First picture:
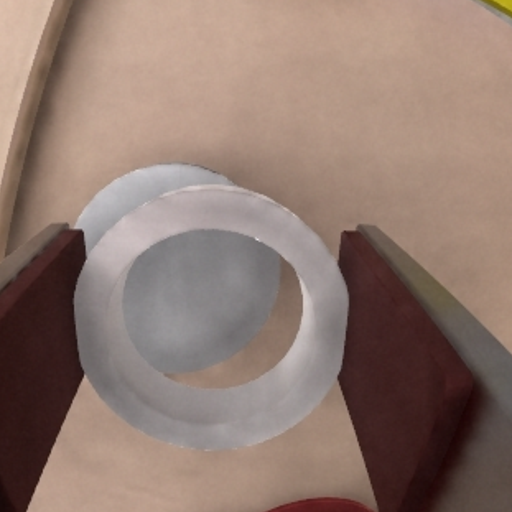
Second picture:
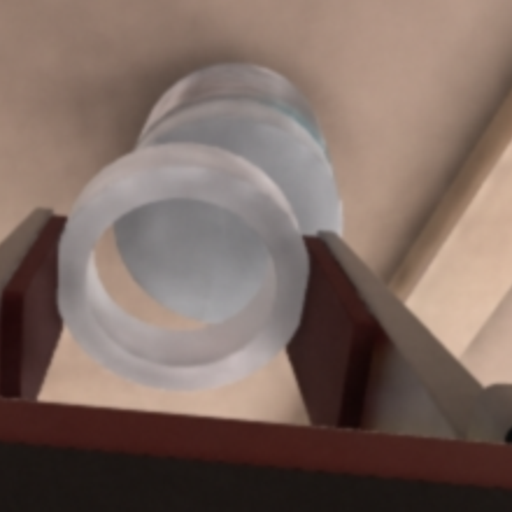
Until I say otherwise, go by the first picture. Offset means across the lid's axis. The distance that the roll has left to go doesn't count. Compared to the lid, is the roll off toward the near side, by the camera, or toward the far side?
Toward the far side, 1.5 mm.
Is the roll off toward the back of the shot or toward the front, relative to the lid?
Toward the back
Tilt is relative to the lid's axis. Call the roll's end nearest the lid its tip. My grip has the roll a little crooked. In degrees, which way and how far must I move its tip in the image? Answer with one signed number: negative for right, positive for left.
4.5°
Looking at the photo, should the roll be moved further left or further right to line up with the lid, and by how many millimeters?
Further left, 8.0 mm
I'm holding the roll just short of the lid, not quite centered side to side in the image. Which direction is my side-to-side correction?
Leftward.
